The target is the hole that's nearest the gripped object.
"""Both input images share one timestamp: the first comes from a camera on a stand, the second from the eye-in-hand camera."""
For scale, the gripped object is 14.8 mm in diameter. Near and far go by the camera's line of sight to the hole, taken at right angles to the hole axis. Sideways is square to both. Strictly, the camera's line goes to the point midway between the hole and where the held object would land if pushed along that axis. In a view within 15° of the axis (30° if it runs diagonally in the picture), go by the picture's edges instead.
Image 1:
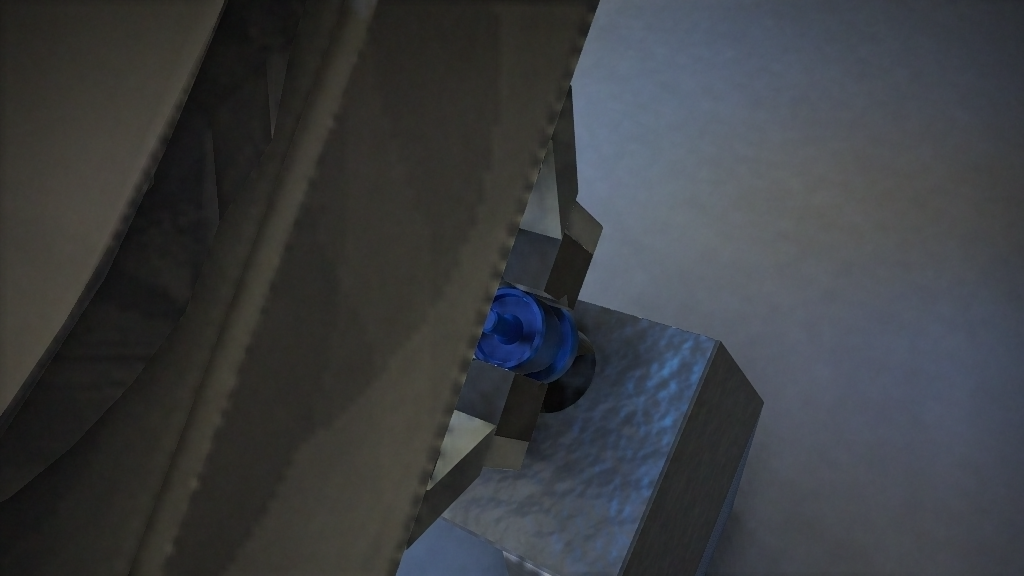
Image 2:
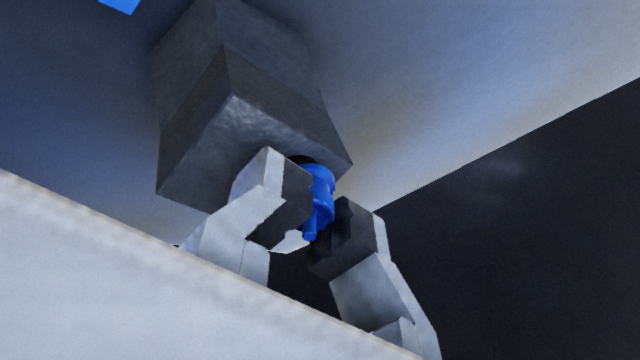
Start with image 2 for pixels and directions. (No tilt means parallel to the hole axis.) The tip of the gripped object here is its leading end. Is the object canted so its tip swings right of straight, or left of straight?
Right
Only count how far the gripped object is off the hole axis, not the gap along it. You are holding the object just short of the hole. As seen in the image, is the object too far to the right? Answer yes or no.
Yes
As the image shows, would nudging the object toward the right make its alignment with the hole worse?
Yes
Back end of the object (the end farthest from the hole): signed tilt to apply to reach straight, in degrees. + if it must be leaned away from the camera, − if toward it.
3°
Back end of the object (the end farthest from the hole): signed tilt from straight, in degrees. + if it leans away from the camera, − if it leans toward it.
-3°
